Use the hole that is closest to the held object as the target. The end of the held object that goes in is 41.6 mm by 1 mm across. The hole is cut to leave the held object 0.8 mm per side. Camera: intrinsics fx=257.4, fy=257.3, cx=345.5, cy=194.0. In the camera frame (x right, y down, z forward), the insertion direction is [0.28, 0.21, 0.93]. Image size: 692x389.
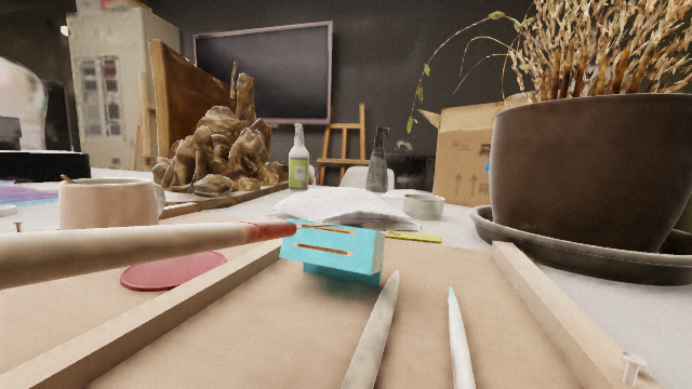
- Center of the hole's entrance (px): (325, 228)

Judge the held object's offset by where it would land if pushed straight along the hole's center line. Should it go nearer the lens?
No

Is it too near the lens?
Yes
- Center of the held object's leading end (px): (312, 224)

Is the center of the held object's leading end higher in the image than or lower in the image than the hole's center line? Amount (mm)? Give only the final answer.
Higher, 1 mm
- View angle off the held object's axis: 25°
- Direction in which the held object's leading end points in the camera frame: [0.29, 0.06, 0.95]
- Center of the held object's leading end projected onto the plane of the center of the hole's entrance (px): (327, 227)
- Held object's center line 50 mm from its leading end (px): (272, 228)
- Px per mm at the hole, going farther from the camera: 1.1

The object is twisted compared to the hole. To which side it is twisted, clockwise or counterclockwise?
Counterclockwise
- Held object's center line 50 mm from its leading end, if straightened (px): (274, 213)
